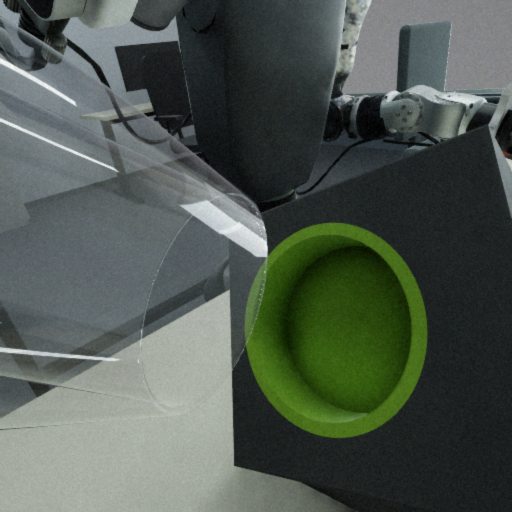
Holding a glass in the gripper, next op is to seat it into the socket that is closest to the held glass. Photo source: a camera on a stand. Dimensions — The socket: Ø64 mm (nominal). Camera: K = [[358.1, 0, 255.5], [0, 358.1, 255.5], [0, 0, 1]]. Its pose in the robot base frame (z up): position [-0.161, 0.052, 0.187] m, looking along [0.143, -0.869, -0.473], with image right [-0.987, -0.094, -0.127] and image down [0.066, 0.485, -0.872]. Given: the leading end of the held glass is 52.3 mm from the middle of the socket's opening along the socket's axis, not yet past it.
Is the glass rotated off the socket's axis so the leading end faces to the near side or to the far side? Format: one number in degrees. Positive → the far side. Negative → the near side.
-8
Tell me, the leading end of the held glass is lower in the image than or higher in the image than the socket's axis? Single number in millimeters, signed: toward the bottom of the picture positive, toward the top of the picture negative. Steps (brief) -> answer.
Leading end at [193, 293], socket at [318, 323]
Gap along the axis ≈ 52.3 mm
Pushed straight in, it lands at [310, 306]
Its miss has a component of 16.3 px toward the top of the picture
Scale that way ≈ 2.84 px/mm
Offset = 16.3 / 2.84 = 5.7 mm
Answer: -5.7
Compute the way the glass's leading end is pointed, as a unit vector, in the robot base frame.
[-0.64, -0.41, -0.65]
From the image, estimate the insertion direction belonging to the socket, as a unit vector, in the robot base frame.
[-0.56, -0.60, -0.57]
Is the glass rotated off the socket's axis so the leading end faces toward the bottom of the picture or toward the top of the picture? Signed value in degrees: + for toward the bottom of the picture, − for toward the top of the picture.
+10
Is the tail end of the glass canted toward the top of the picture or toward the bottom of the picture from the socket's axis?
up
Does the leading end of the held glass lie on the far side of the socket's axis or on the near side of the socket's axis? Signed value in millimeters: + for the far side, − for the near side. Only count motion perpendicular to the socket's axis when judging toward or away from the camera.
+3.9
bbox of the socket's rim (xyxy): [252, 234, 411, 422]
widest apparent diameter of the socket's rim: 188 px
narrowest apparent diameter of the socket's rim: 158 px
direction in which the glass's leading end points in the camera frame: [0.75, 0.33, 0.57]
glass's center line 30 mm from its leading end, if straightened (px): [71, 279]
